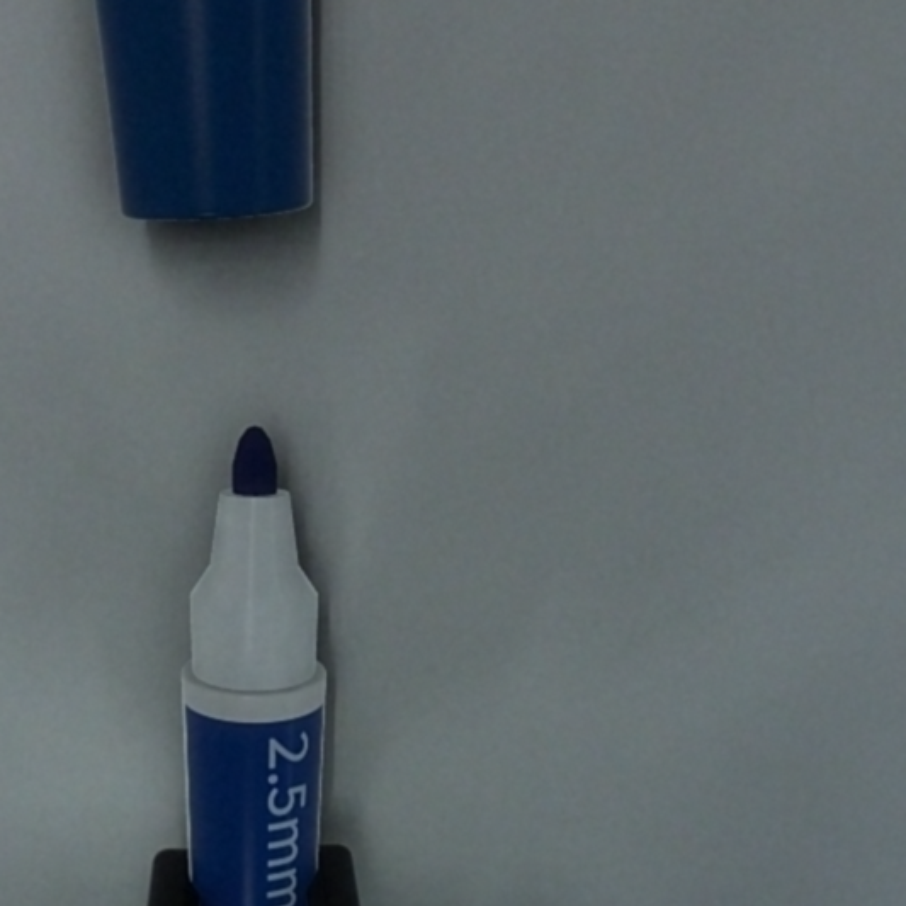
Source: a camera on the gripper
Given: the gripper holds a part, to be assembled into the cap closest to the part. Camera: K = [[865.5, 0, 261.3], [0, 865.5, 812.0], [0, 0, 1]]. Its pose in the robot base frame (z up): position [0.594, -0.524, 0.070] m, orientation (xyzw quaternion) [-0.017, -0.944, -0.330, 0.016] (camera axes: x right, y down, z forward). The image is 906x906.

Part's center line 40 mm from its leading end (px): (253, 800)
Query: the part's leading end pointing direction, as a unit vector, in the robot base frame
[-0.04, -0.98, -0.17]
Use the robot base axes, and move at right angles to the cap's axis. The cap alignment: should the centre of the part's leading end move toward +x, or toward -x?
+x
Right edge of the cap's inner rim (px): (298, 206)
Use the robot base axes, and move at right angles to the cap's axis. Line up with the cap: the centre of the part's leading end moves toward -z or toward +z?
-z
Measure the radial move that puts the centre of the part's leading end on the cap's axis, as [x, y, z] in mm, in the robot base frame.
[2.3, 0.0, -2.9]
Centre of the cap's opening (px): (216, 210)
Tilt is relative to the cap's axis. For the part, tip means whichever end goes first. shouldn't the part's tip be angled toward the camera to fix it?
yes
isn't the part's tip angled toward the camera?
no
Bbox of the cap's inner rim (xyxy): [135, 203, 297, 219]
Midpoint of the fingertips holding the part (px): (251, 902)
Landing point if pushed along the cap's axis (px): (244, 212)
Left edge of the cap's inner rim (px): (135, 215)
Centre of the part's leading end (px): (254, 425)
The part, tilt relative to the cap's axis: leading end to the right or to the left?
Right
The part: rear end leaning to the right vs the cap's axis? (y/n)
No
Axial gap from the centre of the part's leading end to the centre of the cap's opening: 16.6 mm
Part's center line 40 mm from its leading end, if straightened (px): (270, 768)
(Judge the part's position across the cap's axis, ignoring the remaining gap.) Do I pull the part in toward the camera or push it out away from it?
Push it out away from the camera, 2.8 mm.
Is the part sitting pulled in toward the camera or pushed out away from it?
Pulled in toward the camera, 2.8 mm.
